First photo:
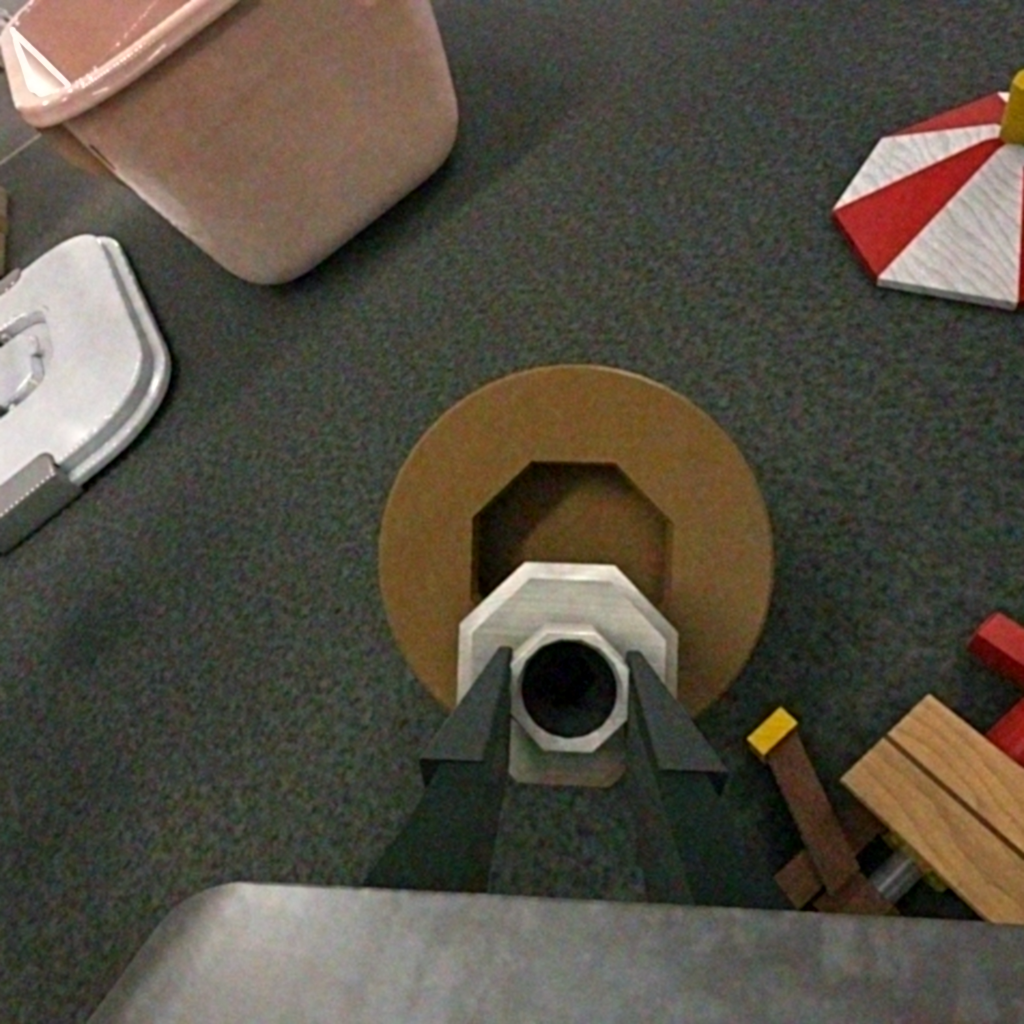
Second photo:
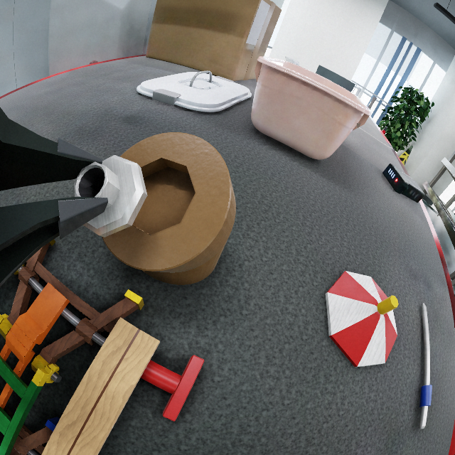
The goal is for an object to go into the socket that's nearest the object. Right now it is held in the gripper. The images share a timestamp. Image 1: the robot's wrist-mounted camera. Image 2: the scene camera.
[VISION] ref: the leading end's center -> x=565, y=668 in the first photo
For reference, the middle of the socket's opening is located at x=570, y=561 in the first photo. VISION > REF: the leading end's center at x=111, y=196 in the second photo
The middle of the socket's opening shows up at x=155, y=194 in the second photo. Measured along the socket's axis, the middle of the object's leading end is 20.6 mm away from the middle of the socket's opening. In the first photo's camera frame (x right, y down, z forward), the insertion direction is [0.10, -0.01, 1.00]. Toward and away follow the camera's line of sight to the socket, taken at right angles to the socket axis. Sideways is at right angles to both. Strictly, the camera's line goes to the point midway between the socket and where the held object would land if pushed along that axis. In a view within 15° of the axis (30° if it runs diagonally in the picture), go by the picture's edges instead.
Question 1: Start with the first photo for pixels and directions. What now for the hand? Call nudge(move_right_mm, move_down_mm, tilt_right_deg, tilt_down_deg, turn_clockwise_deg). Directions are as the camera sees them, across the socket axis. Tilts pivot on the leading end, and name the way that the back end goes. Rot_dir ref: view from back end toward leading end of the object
nudge(0.8, -21.7, -3, 3, 0)
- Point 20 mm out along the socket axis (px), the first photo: x=569, y=569
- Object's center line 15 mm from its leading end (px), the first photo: x=567, y=682
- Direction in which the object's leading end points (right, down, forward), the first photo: [0.05, 0.05, 1.00]
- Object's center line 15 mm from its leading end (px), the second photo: x=97, y=187
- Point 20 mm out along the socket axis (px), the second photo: x=141, y=181
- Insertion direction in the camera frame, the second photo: [0.11, 0.22, 0.97]
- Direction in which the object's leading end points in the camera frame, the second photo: [0.04, 0.20, 0.98]
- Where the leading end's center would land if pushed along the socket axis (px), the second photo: x=127, y=206
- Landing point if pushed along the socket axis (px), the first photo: x=567, y=647
